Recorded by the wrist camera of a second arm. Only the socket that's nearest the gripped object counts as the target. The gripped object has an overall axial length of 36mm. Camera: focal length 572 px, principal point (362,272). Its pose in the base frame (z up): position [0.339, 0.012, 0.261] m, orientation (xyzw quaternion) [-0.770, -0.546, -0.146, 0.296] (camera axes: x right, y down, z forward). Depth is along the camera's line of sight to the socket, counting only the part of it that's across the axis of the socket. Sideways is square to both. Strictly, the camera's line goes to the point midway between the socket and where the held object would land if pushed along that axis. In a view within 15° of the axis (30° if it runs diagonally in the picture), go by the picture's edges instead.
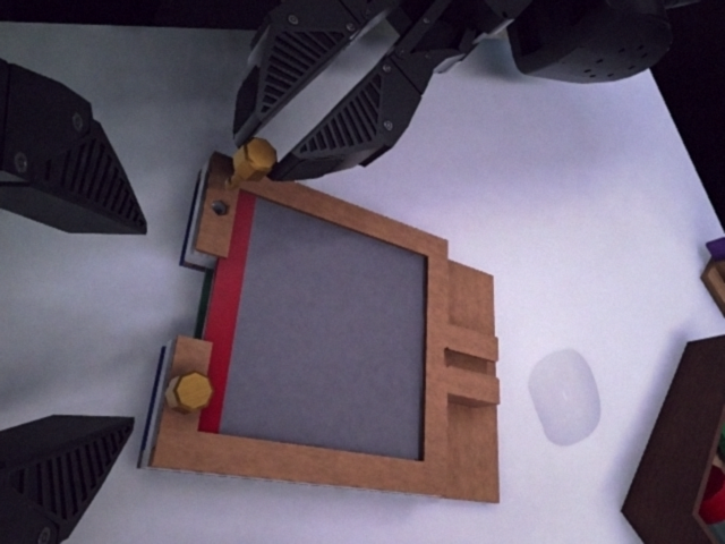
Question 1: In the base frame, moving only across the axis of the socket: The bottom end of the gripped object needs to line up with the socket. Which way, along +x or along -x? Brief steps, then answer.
Move right ≈ 2.8 mm, along [0.83, 0.55, 0.00]
Move farther from the camera ≈ -5.9 mm, along [-0.55, 0.83, 0.00]
x: 2.8 × 0.83 + -5.9 × -0.55 = 5.6 mm
So: +x

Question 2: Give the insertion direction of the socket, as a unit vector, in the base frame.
[0.00, 0.00, -1.00]

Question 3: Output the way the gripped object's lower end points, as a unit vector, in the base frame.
[-0.01, -0.02, -1.00]

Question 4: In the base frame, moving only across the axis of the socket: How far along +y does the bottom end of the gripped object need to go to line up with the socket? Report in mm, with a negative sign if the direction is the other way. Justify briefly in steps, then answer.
Move right ≈ 2.8 mm, along [0.83, 0.55, 0.00]
Move farther from the camera ≈ -5.9 mm, along [-0.55, 0.83, 0.00]
y: 2.8 × 0.55 + -5.9 × 0.83 = -3.4 mm
So: -3.4

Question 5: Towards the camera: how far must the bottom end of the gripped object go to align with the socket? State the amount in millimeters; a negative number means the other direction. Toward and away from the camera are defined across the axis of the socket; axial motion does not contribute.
+5.9

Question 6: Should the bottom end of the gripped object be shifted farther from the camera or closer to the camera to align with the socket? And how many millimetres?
5.9 mm closer

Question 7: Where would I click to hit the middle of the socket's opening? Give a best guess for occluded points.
(220,206)

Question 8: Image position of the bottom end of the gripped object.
(227,188)

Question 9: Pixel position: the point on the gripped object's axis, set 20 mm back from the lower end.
(245,170)

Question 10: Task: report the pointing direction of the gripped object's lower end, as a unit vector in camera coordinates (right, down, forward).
[-0.57, 0.29, 0.77]

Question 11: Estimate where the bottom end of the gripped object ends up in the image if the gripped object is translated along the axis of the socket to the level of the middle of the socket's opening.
(222,194)

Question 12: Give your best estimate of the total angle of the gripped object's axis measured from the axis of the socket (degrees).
1
